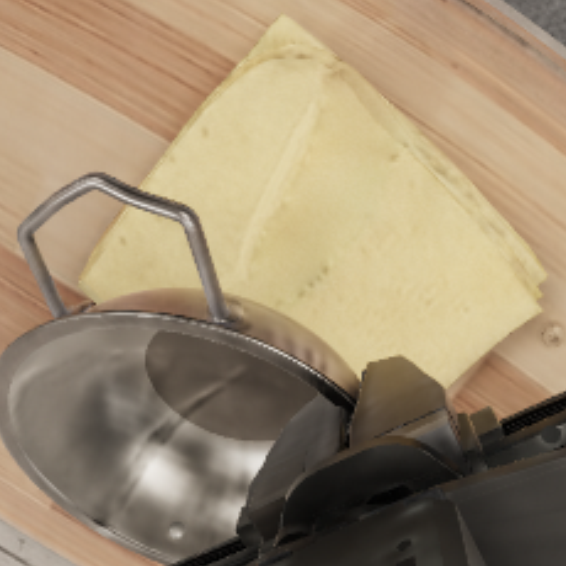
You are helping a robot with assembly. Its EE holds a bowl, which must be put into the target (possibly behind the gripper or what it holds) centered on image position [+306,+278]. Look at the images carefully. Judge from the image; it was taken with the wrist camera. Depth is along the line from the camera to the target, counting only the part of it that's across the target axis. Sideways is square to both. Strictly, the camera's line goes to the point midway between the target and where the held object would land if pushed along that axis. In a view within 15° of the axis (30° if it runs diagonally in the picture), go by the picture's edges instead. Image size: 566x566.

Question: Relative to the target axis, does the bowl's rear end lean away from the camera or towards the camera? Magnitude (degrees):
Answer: Away, 21 deg

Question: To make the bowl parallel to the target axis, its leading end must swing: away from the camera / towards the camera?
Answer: Away

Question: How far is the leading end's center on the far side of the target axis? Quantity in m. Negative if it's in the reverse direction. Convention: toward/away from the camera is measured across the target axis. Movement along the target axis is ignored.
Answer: +0.016

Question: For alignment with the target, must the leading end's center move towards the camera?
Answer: Yes
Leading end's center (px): (230, 379)
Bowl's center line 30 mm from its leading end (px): (192, 475)
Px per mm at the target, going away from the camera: 3.2
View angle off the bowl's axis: 50 deg
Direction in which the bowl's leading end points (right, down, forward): [0.20, -0.78, 0.59]
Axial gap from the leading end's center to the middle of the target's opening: 0.046 m
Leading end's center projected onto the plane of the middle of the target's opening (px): (265, 314)
